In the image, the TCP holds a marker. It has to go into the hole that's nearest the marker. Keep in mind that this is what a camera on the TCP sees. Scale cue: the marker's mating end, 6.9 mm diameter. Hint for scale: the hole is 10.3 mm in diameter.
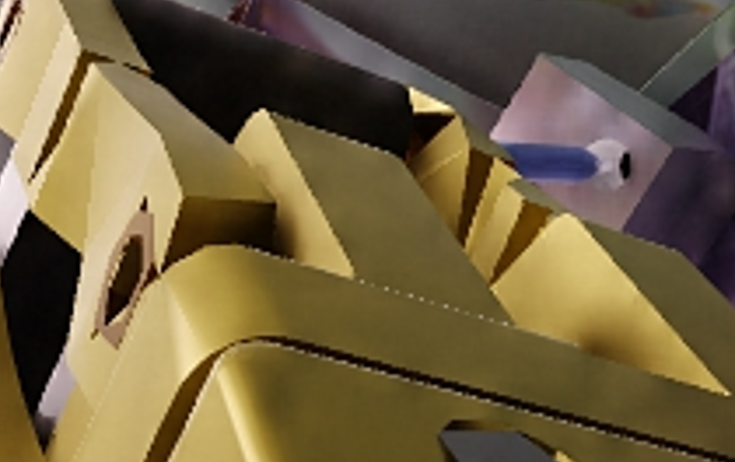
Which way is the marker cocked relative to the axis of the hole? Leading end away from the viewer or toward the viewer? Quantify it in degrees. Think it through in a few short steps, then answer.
Leading end at [610, 165]
30 mm back along its center line: [537, 162]
If it were straight, that would be at [551, 163]
The difference has a component of 13.8 px away from the viewer
At about 5.12 px/mm, that's 13.8 / 5.12 = 2.7 mm
Its back end leans asin(2.7 / 30) = 5° that way, so its leading end points toward the viewer
So: toward, 5 degrees
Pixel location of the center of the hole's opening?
[606, 165]
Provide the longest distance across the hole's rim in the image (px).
52 px
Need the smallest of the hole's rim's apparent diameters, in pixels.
48 px
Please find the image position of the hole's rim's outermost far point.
[581, 164]
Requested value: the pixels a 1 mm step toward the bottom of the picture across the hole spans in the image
5.0
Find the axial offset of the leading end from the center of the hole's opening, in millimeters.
2.1 mm
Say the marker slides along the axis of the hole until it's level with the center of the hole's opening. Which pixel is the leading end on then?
[613, 166]
